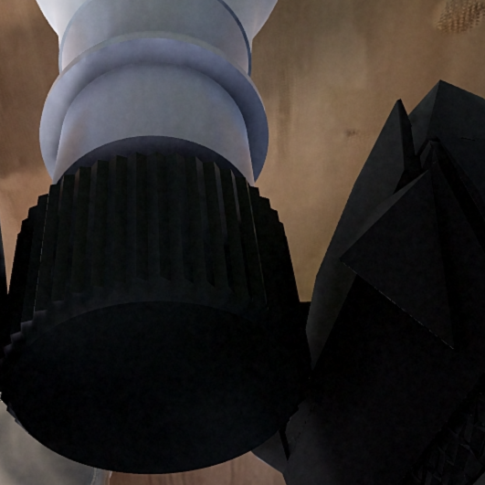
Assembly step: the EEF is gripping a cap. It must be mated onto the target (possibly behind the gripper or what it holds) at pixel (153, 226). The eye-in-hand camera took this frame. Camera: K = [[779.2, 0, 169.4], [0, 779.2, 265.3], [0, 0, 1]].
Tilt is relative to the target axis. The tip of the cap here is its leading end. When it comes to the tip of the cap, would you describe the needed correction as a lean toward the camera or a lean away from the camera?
Away
